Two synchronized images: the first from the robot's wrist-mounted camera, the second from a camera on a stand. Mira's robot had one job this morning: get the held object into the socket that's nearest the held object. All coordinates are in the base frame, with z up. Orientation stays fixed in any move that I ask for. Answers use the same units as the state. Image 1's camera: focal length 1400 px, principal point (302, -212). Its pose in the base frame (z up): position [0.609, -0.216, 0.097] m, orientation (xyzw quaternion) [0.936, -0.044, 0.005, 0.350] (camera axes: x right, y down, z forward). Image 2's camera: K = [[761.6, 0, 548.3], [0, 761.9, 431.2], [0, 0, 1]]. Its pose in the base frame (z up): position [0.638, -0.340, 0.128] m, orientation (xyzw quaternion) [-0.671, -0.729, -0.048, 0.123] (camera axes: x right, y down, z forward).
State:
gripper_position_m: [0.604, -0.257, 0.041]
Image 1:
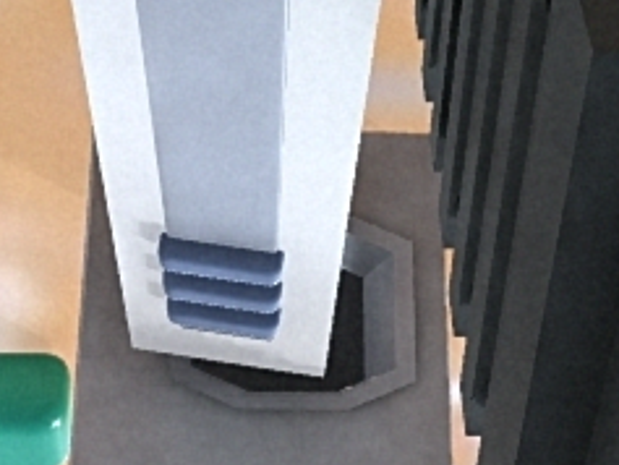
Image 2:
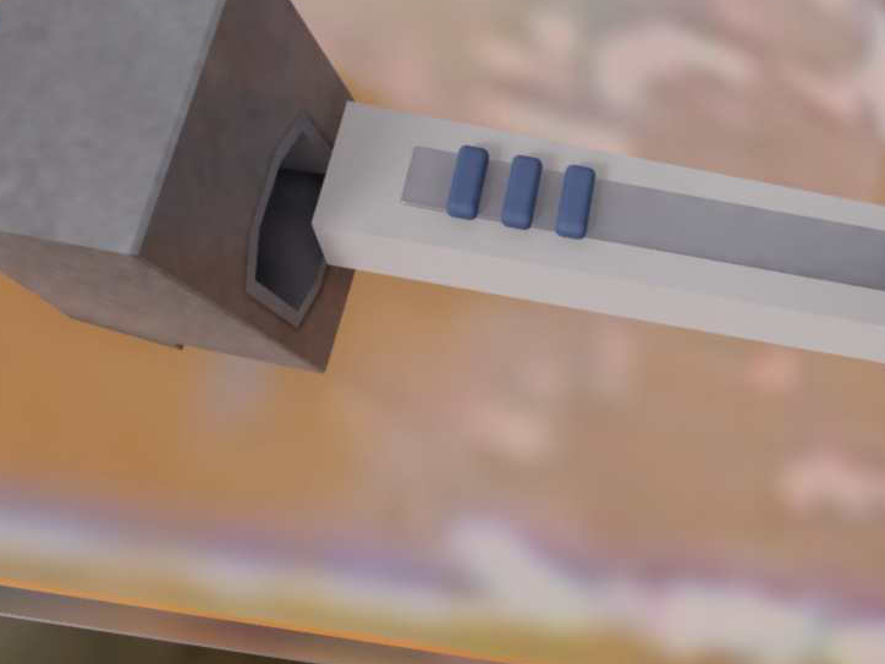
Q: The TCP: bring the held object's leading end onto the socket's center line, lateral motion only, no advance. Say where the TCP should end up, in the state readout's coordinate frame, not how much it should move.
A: [0.610, -0.258, 0.040]
